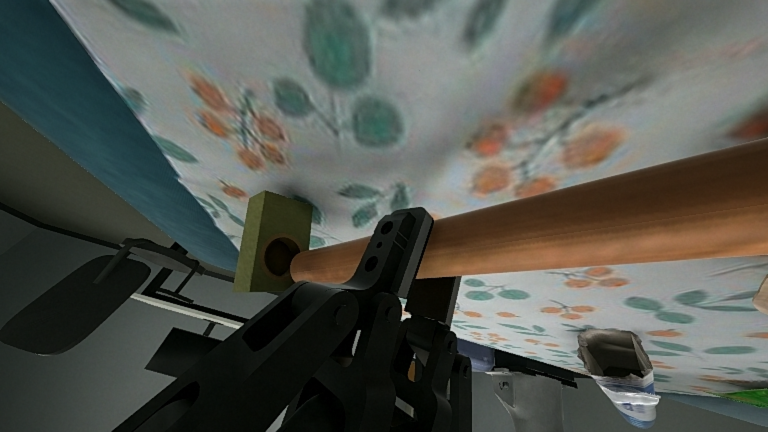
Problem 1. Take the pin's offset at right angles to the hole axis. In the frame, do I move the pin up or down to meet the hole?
up

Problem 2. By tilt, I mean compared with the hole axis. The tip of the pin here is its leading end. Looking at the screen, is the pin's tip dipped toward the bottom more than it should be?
Yes

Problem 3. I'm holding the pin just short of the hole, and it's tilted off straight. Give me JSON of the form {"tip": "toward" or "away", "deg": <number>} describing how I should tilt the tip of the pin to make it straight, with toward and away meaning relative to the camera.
{"tip": "toward", "deg": 4}

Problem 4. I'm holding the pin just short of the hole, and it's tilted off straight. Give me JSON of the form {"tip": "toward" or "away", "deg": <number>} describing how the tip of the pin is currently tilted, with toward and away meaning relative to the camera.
{"tip": "away", "deg": 4}

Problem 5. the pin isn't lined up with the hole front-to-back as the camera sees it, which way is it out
back, away from the camera

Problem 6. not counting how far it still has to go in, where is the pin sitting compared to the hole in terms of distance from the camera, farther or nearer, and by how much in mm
farther, 11 mm

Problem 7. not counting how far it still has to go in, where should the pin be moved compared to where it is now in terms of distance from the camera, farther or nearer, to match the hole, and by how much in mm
nearer, 11 mm
